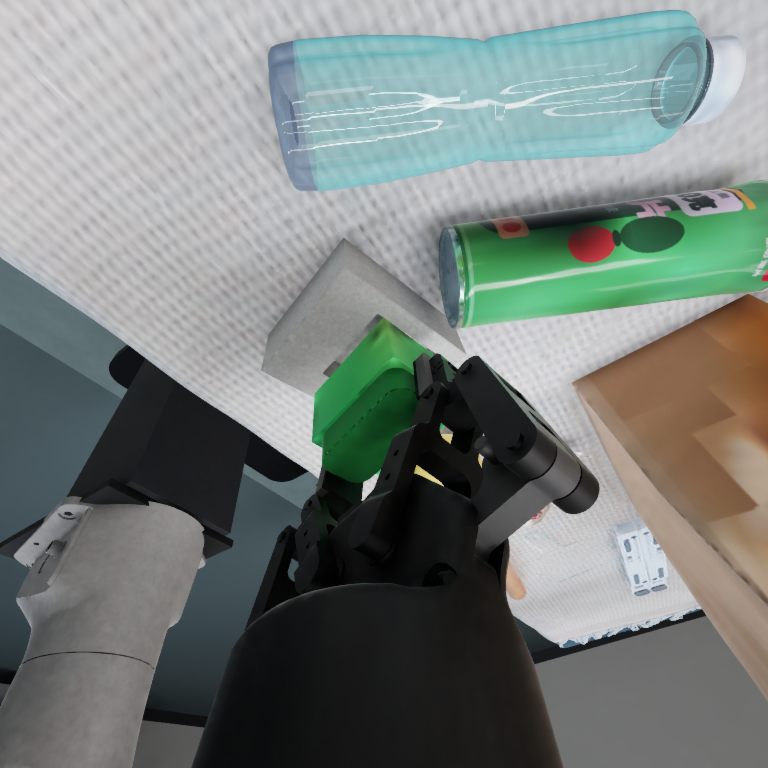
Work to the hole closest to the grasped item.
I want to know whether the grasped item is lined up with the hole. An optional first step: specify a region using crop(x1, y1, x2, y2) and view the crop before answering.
crop(200, 150, 510, 460)
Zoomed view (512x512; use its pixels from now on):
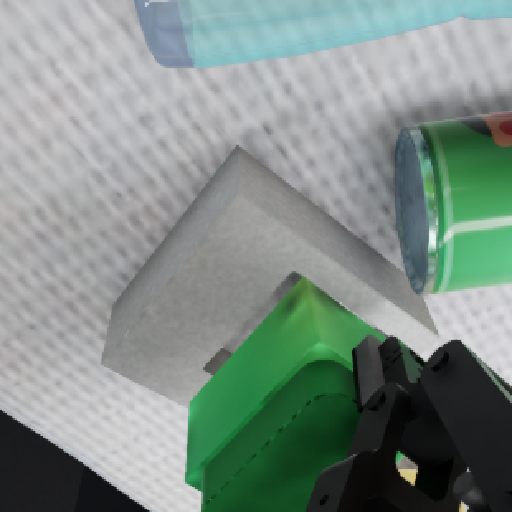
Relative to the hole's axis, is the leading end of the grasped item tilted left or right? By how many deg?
left, 1°
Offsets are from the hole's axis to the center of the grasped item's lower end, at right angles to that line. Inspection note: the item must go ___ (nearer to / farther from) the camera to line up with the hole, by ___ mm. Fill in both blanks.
Farther from, 29.2 mm
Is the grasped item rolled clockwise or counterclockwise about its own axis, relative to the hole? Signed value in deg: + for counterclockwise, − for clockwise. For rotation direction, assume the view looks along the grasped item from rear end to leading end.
-1
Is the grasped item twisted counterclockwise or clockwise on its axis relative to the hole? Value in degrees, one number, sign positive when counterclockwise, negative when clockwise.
-1
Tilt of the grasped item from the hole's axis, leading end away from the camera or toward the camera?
away
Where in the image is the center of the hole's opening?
(302, 357)
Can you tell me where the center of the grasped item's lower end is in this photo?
(312, 389)
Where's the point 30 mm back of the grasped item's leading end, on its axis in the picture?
(323, 443)
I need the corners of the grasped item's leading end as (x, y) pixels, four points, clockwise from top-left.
(303, 275), (434, 374), (319, 480), (187, 404)
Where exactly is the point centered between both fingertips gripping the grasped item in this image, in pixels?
(309, 436)
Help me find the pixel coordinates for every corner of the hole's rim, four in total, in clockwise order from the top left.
(293, 269), (401, 344), (309, 428), (201, 369)
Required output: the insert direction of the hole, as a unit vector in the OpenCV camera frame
[-0.10, -0.65, 0.75]
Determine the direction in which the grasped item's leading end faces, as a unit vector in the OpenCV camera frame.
[-0.11, -0.57, 0.82]
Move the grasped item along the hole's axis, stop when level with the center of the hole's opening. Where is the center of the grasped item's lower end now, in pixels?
(297, 301)
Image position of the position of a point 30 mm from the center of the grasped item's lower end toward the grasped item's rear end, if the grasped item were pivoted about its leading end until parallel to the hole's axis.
(322, 450)
